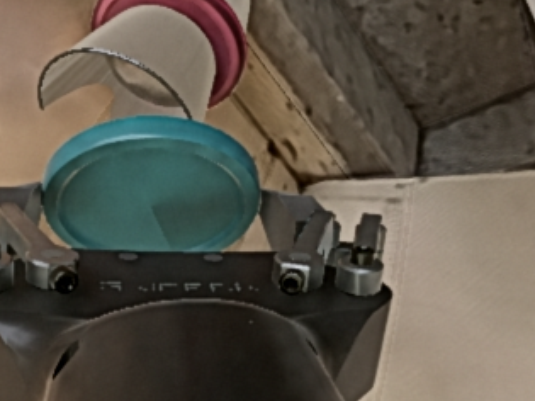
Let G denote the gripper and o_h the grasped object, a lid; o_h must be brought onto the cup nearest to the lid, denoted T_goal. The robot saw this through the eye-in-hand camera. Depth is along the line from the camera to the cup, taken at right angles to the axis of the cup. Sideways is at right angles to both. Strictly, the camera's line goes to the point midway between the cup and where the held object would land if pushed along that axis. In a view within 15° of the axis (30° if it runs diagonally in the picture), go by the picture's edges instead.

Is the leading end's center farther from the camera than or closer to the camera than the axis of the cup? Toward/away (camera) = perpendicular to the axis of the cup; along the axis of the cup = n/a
Closer

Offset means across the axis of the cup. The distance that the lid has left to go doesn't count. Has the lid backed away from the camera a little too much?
No

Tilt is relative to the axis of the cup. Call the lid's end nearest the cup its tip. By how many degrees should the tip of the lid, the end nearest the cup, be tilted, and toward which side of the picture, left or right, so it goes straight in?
23° to the right

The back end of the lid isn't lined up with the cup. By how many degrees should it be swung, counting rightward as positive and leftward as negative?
-23°

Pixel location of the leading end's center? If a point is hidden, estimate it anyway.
(150,193)

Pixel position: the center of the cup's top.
(113,124)

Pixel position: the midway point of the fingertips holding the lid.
(149,190)

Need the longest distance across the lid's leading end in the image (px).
218

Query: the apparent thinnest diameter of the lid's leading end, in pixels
136

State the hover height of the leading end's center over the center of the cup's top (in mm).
32.4

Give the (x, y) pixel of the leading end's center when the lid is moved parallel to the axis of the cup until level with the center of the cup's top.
(181,137)

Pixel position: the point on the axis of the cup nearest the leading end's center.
(77,175)
